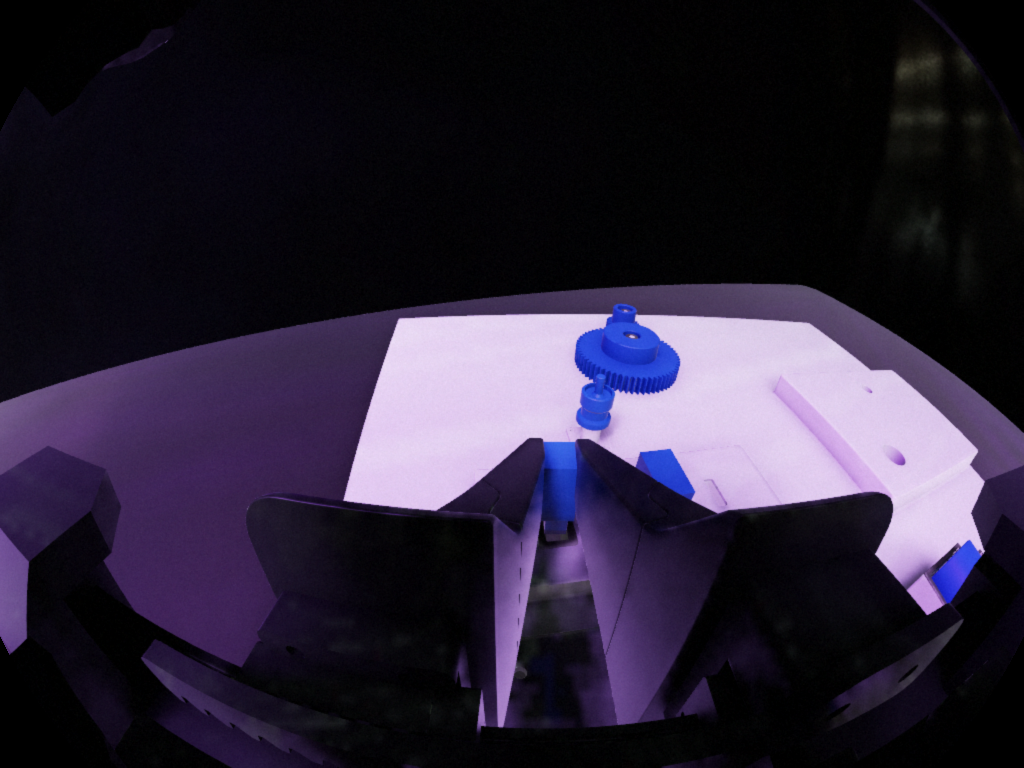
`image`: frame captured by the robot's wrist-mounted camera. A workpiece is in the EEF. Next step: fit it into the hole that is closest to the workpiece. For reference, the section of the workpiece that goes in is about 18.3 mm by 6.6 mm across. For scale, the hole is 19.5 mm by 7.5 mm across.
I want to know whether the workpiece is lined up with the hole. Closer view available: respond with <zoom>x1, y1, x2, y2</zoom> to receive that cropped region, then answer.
<zoom>460, 410, 650, 600</zoom>
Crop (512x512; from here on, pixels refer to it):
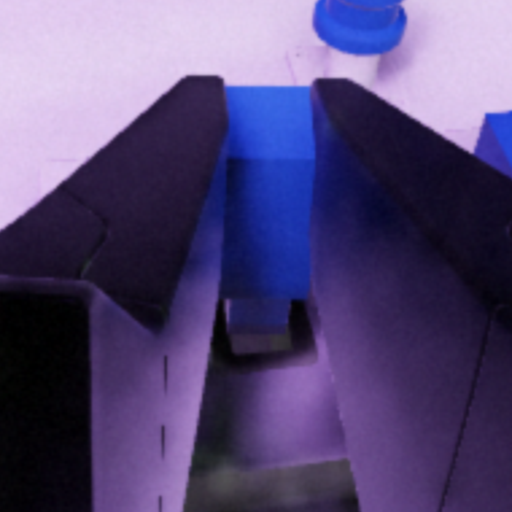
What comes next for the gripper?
Tilt the workpiece's tail end 5 degrees away from the camera, pivoting on its bottom. Roll it 8 degrees counterclockwise, as seen from its tail end. Shift the workpiece 2 mm away from the camera. Then slide it straight in.
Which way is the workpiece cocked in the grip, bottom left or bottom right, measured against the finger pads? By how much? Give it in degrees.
0 degrees
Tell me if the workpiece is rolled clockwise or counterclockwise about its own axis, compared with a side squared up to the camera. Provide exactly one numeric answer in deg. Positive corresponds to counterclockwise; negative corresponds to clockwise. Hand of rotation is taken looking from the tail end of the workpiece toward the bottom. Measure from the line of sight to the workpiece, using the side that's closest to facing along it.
8
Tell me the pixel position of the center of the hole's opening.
[249, 288]
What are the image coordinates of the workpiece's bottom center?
[253, 268]
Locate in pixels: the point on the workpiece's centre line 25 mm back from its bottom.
[270, 128]
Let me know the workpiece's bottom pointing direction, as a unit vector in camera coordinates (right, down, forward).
[0.01, 0.79, 0.61]
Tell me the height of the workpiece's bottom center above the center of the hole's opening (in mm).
6 mm
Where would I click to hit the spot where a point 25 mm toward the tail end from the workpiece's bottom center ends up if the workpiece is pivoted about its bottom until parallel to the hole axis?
[277, 113]
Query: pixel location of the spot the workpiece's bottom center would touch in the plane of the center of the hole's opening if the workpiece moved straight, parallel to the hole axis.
[247, 300]
